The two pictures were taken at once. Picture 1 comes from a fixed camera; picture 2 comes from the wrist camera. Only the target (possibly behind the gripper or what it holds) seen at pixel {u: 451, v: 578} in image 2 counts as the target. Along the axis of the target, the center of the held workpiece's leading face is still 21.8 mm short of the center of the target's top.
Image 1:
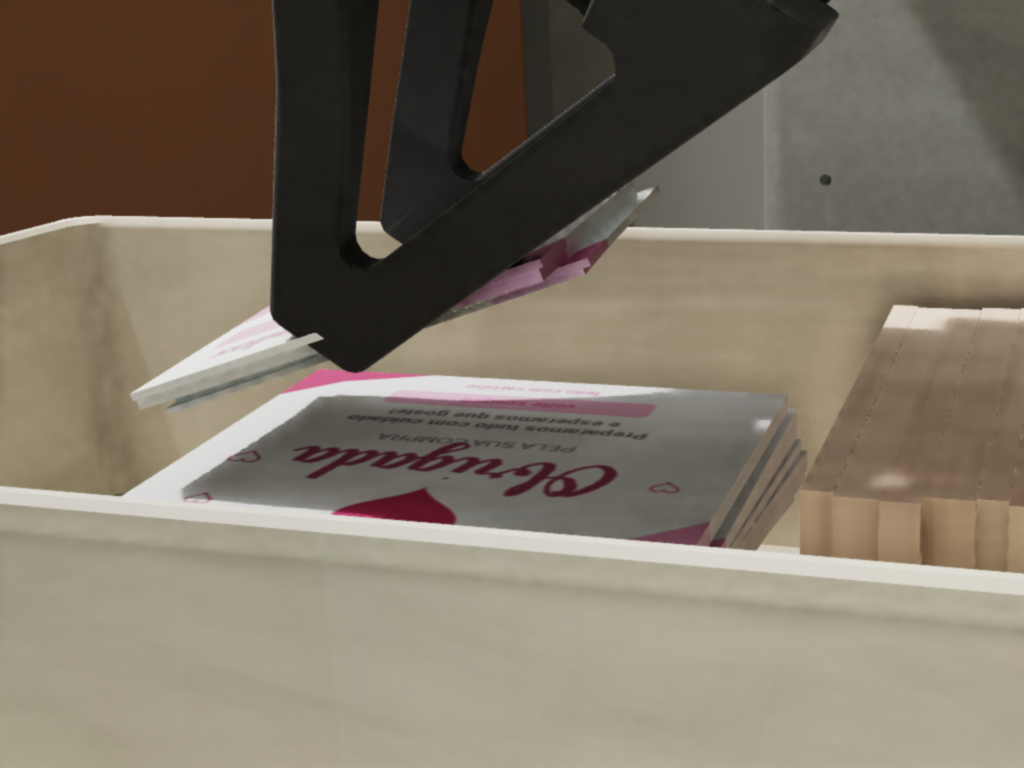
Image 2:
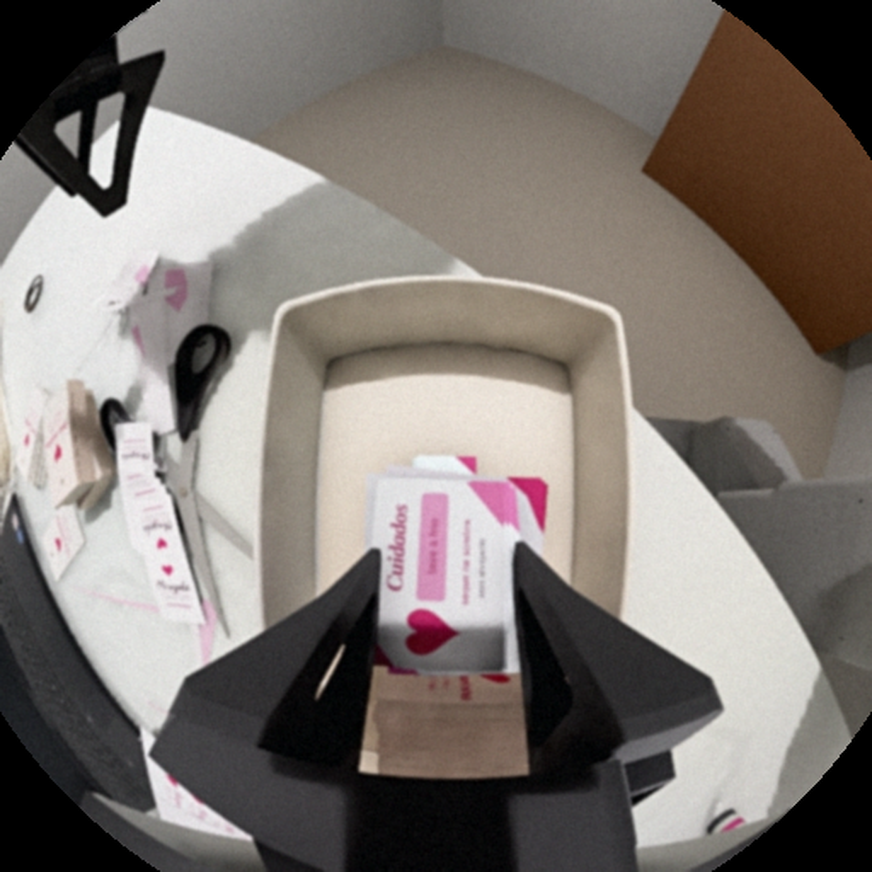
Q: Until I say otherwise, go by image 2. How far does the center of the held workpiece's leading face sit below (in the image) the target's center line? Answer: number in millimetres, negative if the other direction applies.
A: -5.7
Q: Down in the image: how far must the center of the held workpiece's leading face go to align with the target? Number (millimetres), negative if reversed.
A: +5.7
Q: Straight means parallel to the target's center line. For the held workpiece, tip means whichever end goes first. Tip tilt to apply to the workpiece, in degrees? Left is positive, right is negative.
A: +2°
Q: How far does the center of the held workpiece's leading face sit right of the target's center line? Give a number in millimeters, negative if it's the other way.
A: +1.0
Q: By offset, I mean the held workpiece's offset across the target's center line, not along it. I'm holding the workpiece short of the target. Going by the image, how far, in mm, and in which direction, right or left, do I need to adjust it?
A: 1.0 mm, left
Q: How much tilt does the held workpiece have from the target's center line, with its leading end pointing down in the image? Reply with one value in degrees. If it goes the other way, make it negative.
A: +19
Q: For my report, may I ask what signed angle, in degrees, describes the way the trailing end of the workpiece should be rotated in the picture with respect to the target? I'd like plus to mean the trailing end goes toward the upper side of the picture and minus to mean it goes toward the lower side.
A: -19°
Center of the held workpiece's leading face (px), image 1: (424, 301)
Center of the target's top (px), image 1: (467, 447)
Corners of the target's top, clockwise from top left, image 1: (93, 512), (318, 366), (790, 391), (685, 566)
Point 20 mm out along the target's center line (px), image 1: (459, 316)
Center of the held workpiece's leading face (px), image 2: (455, 579)
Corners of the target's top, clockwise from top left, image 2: (366, 472), (542, 476), (530, 666), (364, 662)
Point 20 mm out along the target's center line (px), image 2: (452, 593)
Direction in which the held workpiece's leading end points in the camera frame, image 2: [0.06, 0.46, 0.89]
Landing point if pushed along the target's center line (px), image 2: (454, 565)
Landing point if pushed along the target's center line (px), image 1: (434, 443)
